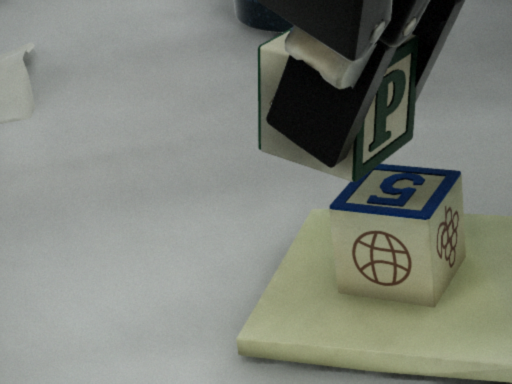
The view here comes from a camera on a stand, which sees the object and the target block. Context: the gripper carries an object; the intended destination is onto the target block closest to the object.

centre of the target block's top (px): [395, 188]
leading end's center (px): [336, 145]
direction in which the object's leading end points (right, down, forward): [0.01, 0.86, 0.50]
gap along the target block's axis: 22.6 mm
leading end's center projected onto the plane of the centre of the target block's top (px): [344, 220]
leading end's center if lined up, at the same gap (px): [389, 114]

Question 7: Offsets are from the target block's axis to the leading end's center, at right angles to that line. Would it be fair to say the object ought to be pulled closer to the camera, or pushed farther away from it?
pushed

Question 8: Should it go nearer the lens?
No

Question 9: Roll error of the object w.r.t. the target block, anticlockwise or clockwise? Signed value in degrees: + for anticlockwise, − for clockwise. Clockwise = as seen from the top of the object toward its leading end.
-10

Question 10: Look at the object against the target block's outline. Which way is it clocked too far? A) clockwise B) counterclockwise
A

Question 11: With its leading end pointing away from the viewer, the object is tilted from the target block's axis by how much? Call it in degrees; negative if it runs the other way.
4

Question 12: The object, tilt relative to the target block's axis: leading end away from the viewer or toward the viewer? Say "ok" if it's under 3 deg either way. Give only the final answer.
away

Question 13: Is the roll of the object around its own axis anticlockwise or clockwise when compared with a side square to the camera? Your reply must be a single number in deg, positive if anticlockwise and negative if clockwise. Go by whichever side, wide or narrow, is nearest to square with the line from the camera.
-32

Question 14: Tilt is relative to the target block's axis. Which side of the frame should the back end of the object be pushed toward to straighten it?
Left

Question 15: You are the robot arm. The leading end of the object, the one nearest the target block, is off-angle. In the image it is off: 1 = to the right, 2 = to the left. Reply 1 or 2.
2
